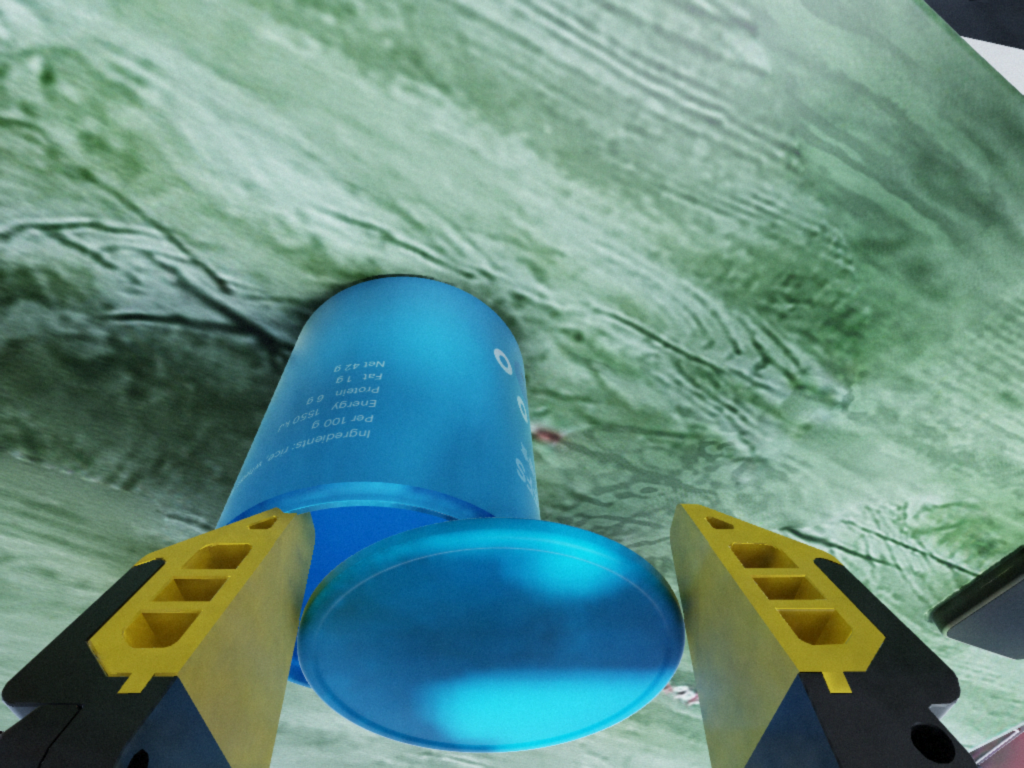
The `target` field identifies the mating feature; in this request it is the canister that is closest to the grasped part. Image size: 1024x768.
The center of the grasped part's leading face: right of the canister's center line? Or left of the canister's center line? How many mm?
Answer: 32.0 mm right
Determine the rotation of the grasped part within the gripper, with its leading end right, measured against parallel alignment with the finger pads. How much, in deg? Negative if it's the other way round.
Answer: -1.1
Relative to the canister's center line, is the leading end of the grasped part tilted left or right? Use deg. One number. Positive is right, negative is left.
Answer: 0.5
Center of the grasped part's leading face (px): (493, 645)
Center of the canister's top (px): (376, 614)
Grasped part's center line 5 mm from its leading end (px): (493, 662)
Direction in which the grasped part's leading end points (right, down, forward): [-0.04, -0.58, 0.81]
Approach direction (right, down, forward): [-0.05, -0.58, 0.81]
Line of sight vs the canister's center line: 56.0 degrees
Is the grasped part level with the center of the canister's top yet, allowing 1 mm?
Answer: No
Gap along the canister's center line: 9.9 mm
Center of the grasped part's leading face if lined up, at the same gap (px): (372, 647)
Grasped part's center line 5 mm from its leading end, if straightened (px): (493, 662)
